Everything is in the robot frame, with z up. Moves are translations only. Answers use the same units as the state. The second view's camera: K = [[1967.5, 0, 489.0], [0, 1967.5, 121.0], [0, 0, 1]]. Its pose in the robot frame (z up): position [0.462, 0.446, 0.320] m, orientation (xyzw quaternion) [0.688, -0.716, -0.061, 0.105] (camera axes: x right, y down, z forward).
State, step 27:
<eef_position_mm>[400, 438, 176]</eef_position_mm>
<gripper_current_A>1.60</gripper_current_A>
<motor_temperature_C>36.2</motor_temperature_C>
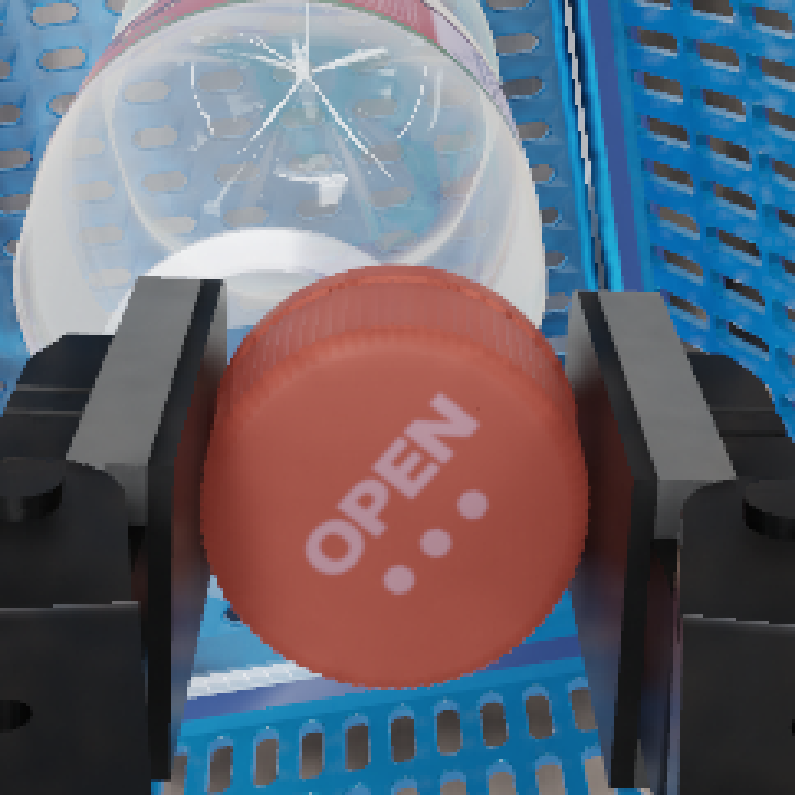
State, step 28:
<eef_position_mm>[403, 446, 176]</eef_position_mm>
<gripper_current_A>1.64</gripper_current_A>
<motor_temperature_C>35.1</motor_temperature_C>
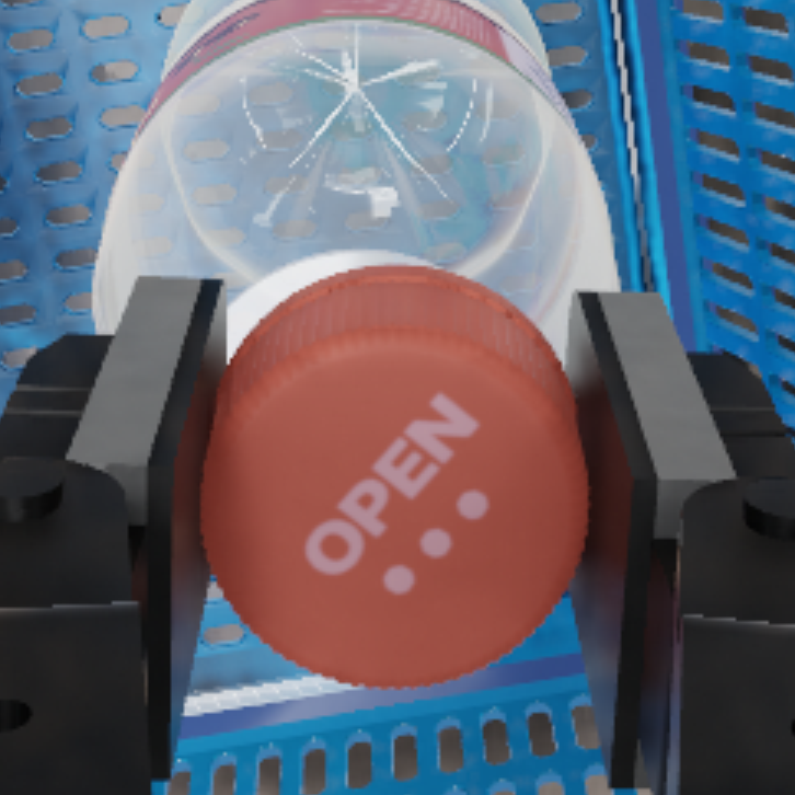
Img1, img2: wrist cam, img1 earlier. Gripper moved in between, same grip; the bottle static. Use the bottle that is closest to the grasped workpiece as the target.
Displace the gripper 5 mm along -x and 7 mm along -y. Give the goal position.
[398, 439, 176]

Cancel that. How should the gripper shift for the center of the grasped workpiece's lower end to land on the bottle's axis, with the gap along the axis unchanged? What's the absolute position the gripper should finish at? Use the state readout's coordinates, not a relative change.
[396, 449, 176]
